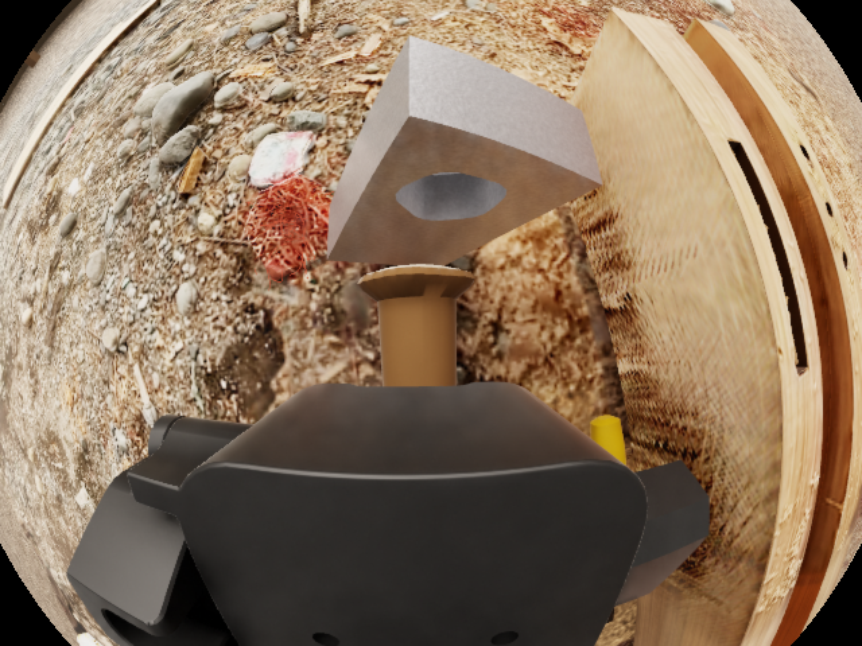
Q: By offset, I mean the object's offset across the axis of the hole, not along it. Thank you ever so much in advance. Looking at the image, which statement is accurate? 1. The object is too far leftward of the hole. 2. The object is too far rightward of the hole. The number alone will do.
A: 1
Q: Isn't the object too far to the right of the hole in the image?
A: No
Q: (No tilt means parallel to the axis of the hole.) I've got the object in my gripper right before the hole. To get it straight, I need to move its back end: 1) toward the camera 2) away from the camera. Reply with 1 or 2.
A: 1
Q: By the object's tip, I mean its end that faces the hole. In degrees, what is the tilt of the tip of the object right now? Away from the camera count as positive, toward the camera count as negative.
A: -3°
